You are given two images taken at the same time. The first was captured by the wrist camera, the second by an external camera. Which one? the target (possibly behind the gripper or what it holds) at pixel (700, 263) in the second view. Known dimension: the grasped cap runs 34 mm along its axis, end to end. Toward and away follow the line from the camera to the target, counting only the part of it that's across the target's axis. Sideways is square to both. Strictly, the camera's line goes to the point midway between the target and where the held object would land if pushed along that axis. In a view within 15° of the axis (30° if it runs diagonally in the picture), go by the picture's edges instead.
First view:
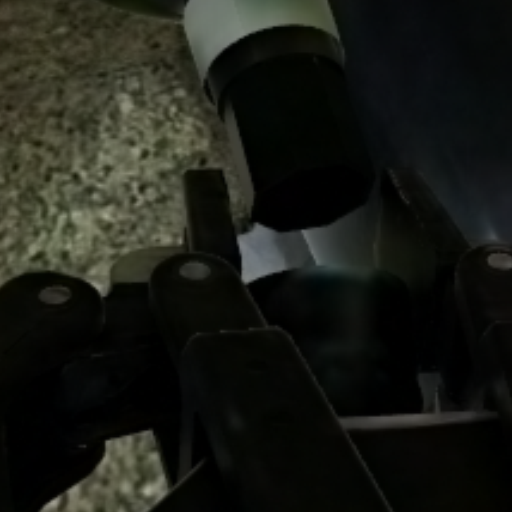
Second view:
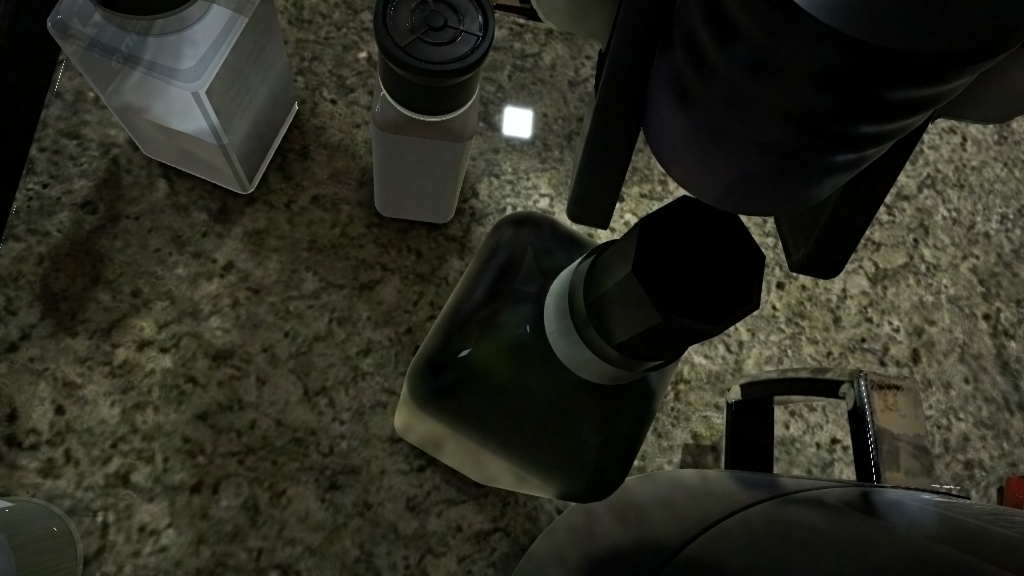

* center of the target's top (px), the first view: (313, 198)
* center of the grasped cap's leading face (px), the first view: (316, 304)
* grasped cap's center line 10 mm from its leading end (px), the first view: (321, 361)
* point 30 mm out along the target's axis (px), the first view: (353, 340)
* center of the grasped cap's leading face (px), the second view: (749, 113)
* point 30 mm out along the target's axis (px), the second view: (807, 195)
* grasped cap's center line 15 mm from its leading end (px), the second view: (799, 45)
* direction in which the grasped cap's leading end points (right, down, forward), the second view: [-0.03, 0.27, 0.96]
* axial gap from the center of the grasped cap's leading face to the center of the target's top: 27.0 mm
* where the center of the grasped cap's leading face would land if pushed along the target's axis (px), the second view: (668, 190)
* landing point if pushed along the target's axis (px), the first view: (279, 170)

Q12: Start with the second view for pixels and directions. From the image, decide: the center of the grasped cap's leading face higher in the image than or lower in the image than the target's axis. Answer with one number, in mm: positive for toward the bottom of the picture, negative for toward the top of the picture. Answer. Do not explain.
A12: -13.5

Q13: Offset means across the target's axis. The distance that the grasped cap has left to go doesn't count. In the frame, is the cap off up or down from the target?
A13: up

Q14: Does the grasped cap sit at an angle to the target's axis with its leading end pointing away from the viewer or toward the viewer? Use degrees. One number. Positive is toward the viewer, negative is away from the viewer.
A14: -6.8

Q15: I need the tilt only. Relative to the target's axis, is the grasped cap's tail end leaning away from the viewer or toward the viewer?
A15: toward

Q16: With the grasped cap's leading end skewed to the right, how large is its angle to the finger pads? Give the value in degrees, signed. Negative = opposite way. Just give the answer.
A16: -0.1

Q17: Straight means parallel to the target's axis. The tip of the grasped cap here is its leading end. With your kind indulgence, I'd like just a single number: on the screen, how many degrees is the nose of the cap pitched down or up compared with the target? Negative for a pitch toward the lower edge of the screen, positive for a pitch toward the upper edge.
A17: -5.9°

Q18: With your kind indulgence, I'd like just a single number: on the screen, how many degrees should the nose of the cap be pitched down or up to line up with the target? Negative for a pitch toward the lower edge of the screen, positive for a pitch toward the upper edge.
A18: +5.9°
